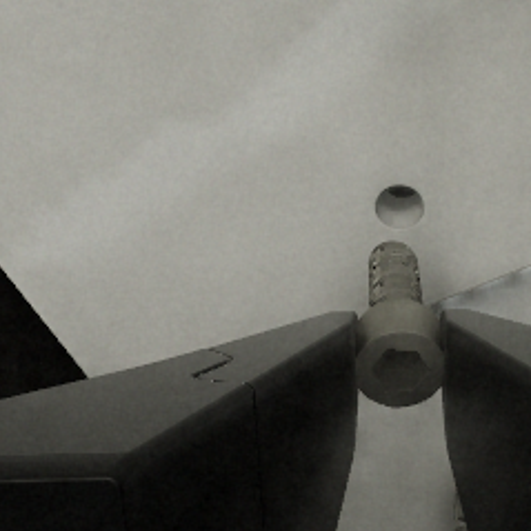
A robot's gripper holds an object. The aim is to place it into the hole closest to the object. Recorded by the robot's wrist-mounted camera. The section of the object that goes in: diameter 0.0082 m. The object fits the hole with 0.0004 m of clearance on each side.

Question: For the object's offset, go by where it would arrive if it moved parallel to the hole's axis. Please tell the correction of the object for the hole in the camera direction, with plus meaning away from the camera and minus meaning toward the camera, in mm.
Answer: -1.8 mm

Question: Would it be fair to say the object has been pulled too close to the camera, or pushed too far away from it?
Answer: pushed

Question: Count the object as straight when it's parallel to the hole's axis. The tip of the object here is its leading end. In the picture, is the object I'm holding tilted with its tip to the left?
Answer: Yes

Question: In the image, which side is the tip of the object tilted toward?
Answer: Left

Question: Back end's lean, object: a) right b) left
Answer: a
